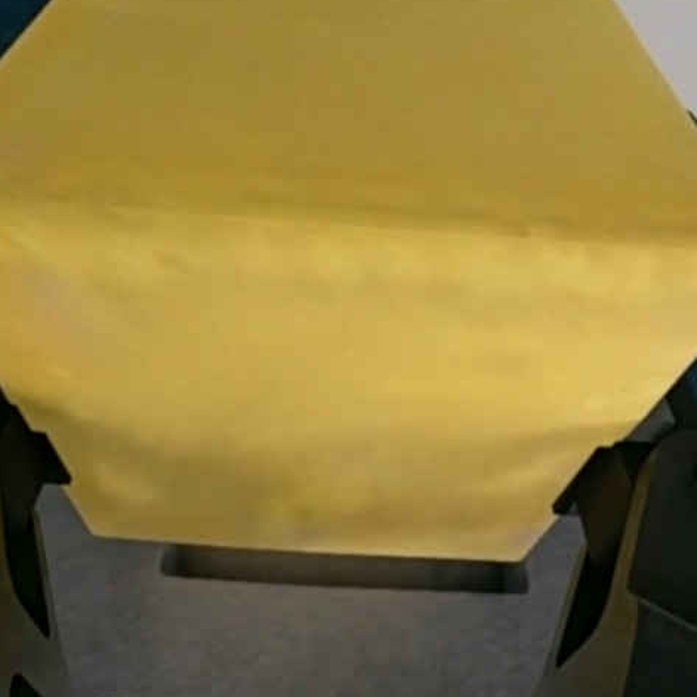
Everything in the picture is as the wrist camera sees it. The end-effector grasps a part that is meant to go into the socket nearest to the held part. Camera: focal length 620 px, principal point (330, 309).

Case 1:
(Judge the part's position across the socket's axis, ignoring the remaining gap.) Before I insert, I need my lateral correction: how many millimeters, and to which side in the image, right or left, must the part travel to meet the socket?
8.0 mm, right
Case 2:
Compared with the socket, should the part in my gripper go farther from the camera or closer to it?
It should go farther from the camera.
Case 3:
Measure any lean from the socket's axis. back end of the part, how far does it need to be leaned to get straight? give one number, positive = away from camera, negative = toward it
-8°
